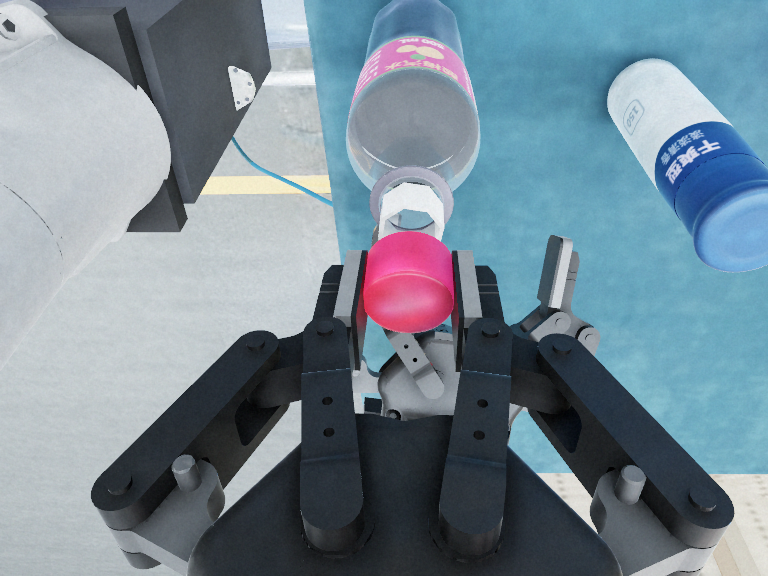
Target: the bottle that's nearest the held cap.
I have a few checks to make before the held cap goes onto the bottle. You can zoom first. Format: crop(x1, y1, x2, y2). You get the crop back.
crop(310, 120, 500, 310)
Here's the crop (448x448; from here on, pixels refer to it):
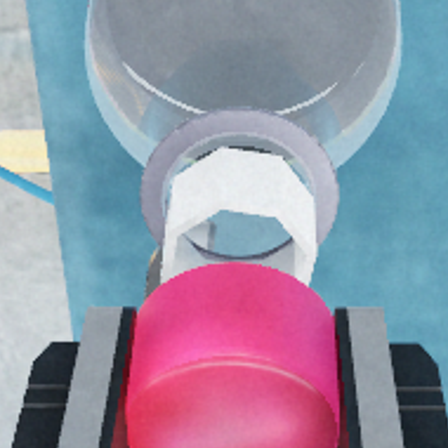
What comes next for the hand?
Swing the held cap's rear end 4.8° nearer to the camera, pivoting on its leading end. Move the held cap 2.3 mm nearer to the camera. Then push it straight on.
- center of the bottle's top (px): [237, 267]
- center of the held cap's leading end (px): [235, 342]
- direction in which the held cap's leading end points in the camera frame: [0.06, -0.70, 0.71]
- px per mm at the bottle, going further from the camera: 5.4
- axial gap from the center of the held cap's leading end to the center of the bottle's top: 15.9 mm
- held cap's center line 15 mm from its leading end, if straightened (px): [233, 408]
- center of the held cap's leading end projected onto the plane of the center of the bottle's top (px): [236, 279]
